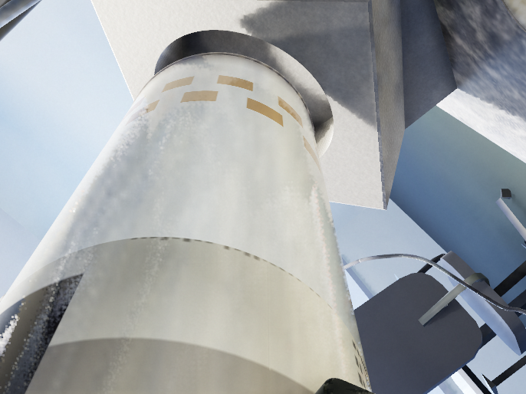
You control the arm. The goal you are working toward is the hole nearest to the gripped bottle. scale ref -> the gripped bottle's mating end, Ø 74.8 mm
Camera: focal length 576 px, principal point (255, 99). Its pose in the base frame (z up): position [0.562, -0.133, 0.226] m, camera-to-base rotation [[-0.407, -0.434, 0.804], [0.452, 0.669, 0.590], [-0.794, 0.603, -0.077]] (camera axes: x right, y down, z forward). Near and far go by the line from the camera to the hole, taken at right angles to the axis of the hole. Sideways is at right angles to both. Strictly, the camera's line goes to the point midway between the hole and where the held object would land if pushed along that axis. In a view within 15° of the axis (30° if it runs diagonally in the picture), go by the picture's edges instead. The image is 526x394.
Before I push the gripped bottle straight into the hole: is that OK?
No. Swing the gripped bottle's back end 7 deg left and 30 deg to the far side, pivoting on its leading end. Then slide it straight in.

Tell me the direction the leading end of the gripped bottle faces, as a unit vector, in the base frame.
[0.89, 0.36, -0.27]

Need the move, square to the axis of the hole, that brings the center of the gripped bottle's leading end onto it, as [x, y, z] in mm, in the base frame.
[-0.2, 0.5, -0.2]

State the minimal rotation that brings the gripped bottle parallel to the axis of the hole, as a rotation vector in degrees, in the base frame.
[-13, 27, -9]
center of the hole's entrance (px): (240, 108)
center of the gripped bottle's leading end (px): (220, 144)
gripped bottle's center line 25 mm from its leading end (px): (215, 171)
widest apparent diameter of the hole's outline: 191 px
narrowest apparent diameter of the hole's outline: 127 px
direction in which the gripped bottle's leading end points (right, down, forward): [0.01, -0.31, 0.95]
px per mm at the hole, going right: 2.4
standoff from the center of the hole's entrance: 22 mm
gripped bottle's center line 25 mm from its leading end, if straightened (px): (194, 192)
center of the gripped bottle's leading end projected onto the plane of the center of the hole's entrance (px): (239, 108)
